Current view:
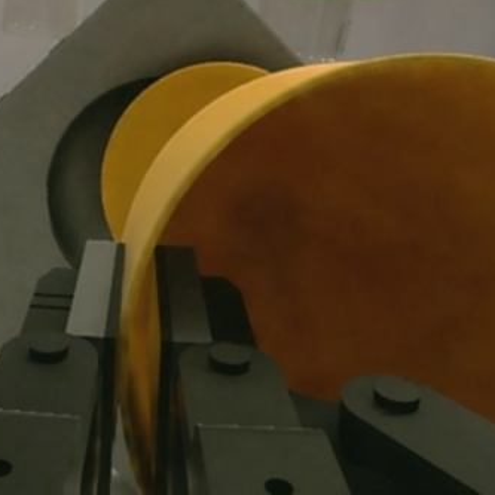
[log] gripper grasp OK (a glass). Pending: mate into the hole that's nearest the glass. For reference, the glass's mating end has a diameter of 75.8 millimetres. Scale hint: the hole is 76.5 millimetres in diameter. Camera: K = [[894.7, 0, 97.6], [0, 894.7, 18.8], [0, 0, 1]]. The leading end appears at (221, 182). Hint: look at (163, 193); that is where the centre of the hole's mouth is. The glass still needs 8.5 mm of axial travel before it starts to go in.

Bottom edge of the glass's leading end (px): (221, 303)
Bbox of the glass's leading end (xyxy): [101, 62, 339, 303]
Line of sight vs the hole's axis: 13.9°
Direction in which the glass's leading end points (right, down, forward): [-0.03, 0.03, 1.00]
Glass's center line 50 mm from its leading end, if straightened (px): (255, 221)
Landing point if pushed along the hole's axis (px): (216, 177)

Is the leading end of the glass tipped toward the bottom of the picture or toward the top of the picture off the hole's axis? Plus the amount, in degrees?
Down, 3.3°

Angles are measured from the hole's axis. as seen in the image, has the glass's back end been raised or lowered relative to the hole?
it's been raised.

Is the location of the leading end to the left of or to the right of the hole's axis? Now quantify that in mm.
Right, 17 mm

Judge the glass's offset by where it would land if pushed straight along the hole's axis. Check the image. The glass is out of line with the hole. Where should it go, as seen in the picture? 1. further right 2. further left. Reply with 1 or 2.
2

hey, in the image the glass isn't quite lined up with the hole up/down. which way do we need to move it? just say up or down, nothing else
down

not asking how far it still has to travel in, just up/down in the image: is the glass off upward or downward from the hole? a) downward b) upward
b
